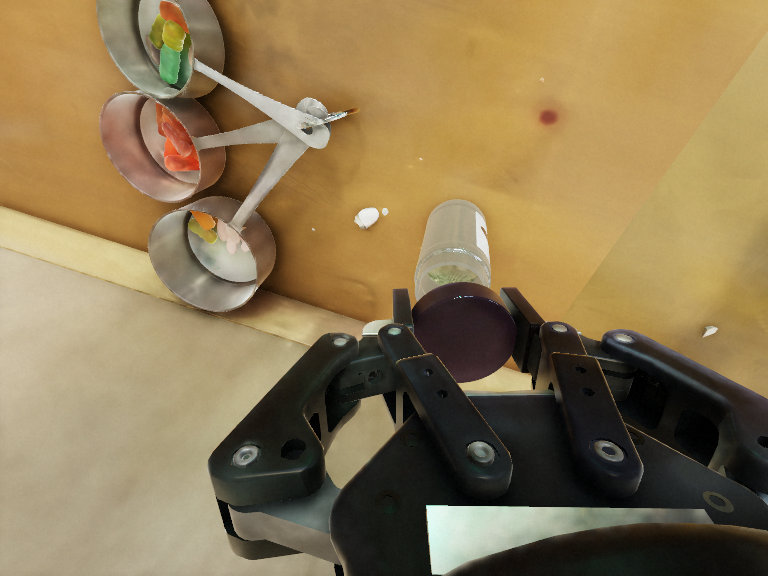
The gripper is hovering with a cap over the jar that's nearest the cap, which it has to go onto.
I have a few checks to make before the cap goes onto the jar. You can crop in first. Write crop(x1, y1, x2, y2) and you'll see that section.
crop(360, 190, 590, 420)
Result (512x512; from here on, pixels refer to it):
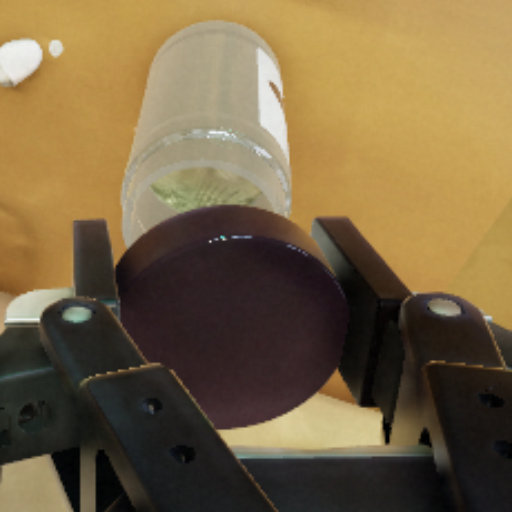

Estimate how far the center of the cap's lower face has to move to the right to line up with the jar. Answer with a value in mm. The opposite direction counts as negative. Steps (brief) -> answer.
Leading end at (217, 303), jar at (202, 230)
Gap along the axis ≈ 34.8 mm
Pushed straight on, it lands at (221, 207)
Its miss has a component of 17.4 px to the right
Scale that way ≈ 4.37 px/mm
Offset = 17.4 / 4.37 = 4.0 mm
So: -4.0

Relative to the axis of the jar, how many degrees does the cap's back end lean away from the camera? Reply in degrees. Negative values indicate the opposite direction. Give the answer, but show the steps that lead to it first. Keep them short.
Leading end at (217, 303)
10 mm back along its center line: (226, 334)
If it were straight, that would be at (216, 338)
The difference has a component of 3.4 px nearer to the camera
At about 4.08 px/mm, that's 3.4 / 4.08 = 0.8 mm
Its back end leans asin(0.8 / 10) = 5° that way, so its leading end points further from the camera
So: -5

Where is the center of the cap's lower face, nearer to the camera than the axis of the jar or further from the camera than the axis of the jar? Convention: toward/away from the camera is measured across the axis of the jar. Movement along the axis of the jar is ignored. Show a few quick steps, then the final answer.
Leading end at (217, 303), jar at (202, 230)
Gap along the axis ≈ 34.8 mm
Pushed straight on, it lands at (221, 207)
Its miss has a component of 23.5 px nearer to the camera
Scale that way ≈ 3.57 px/mm
Offset = 23.5 / 3.57 = 6.6 mm
So: Nearer

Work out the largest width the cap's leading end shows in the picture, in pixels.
229 px

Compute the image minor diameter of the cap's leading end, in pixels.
185 px

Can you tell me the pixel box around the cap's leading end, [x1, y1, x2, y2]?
[104, 203, 331, 391]

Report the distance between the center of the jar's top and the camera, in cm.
19.1 cm
